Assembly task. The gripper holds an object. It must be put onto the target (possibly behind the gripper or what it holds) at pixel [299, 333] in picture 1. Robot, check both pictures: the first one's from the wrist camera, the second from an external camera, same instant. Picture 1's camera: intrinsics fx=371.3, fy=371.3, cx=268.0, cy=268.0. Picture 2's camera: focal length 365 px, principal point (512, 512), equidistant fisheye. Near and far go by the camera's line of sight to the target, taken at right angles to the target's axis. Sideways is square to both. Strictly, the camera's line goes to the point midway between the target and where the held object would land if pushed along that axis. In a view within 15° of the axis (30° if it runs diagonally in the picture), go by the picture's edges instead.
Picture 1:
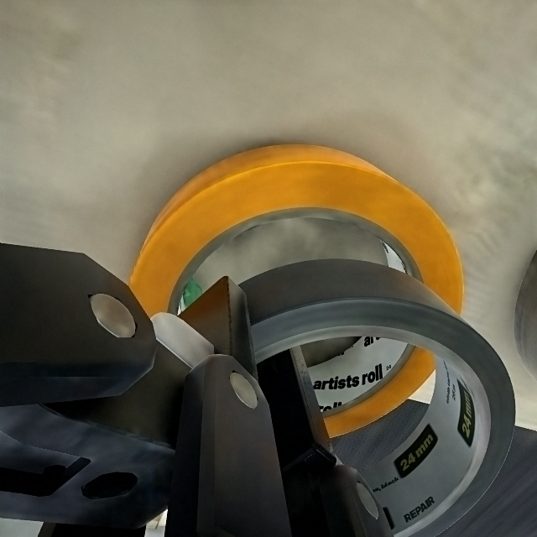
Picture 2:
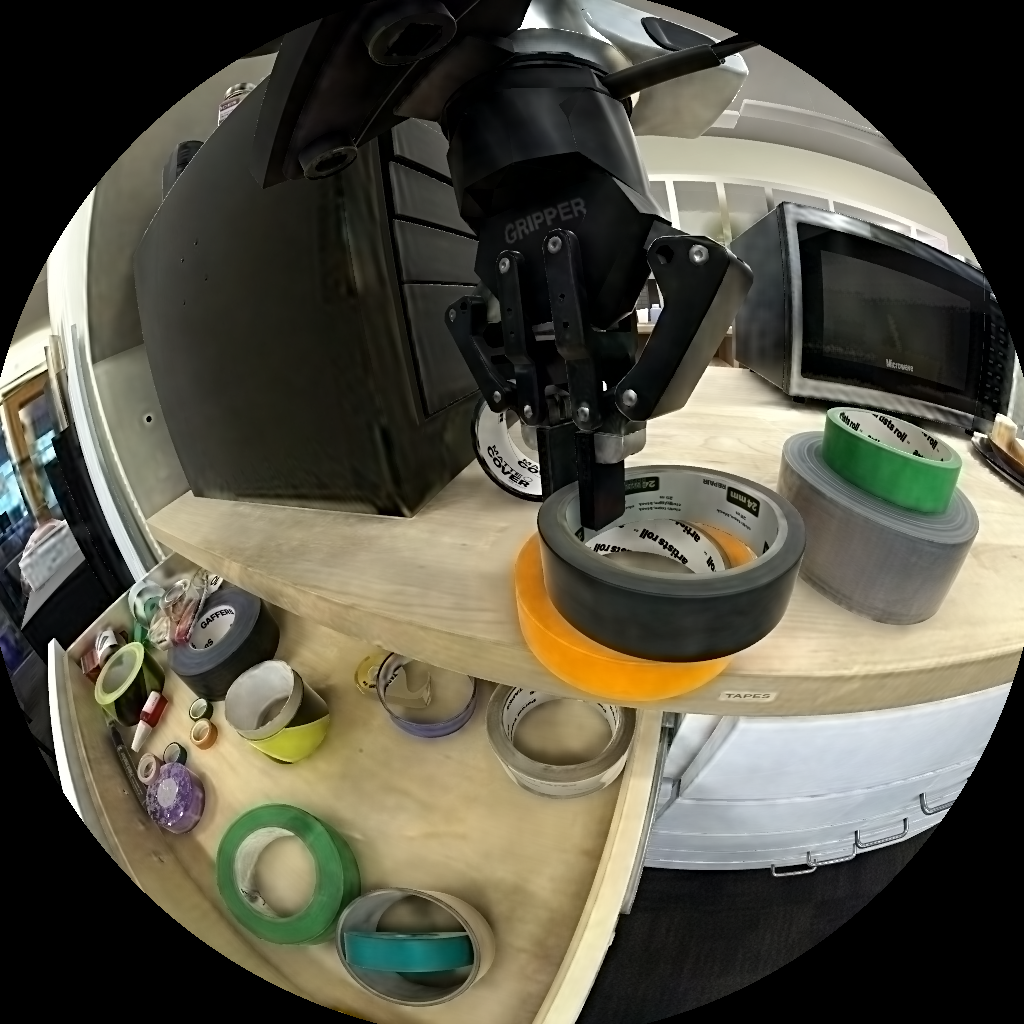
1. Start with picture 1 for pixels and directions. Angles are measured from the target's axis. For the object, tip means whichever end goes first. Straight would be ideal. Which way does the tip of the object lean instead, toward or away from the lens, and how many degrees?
Away from the lens, 5°
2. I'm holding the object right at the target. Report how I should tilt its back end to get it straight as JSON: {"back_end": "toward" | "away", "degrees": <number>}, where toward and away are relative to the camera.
{"back_end": "away", "degrees": 5}
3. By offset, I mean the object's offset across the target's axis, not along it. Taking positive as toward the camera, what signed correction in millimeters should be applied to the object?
+18.9 mm
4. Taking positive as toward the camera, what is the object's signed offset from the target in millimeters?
-18.9 mm
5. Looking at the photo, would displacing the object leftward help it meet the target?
Yes
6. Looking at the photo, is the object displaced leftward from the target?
No
